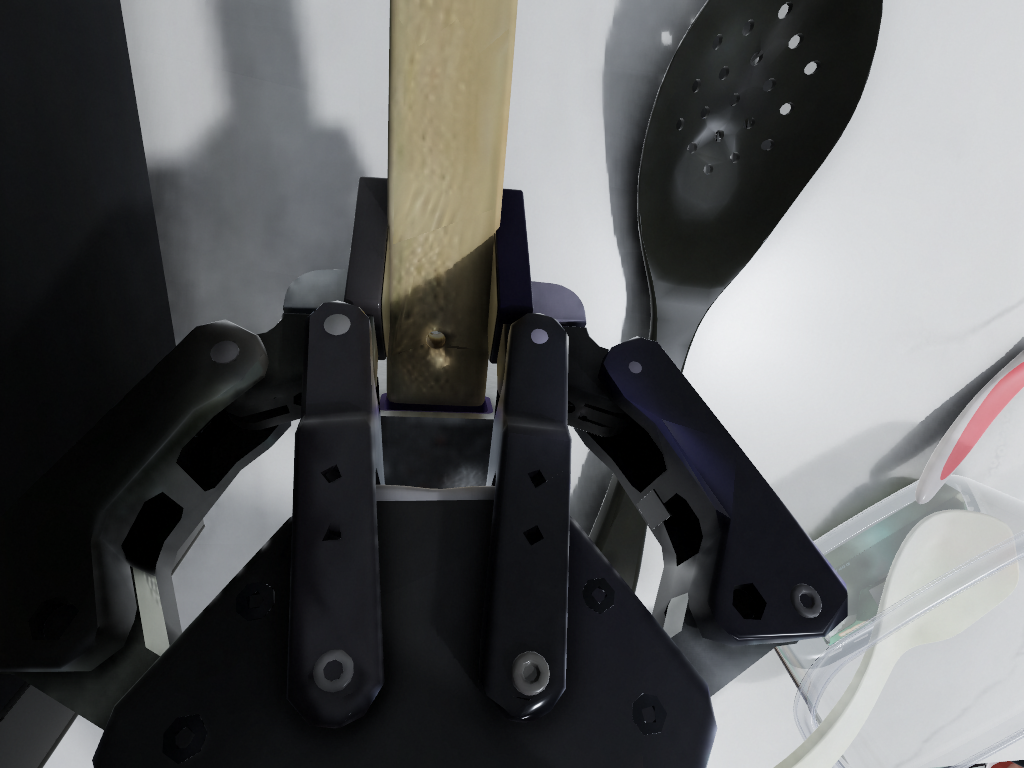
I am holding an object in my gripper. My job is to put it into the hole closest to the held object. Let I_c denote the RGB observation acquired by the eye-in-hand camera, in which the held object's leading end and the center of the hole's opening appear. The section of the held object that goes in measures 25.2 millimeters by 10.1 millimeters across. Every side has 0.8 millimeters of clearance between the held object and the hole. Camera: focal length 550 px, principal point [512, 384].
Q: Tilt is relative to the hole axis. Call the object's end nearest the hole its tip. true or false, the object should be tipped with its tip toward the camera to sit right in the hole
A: true
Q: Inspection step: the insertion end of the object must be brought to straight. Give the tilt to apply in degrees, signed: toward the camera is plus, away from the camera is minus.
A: 8°
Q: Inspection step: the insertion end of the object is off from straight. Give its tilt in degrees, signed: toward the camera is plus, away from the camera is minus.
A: -8°
